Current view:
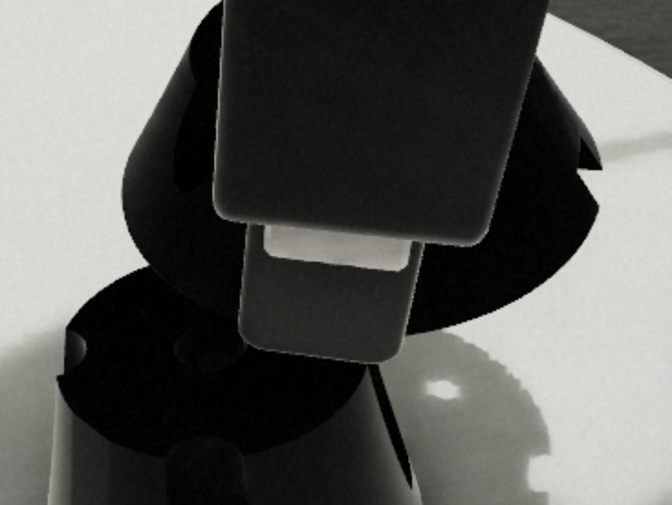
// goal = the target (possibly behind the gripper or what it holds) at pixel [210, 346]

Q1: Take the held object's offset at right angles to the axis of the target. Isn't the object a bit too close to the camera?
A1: No

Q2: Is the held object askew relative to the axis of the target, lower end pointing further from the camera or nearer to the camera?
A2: further

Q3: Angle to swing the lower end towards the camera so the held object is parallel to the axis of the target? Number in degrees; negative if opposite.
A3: 5

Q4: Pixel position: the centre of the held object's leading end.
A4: (353, 170)

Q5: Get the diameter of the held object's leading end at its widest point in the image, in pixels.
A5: 480

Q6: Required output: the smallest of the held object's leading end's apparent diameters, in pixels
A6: 299

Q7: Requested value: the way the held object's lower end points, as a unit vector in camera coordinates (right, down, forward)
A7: [0.16, 0.75, 0.64]

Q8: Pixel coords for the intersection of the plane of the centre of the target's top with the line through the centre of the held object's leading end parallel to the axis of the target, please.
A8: (356, 246)
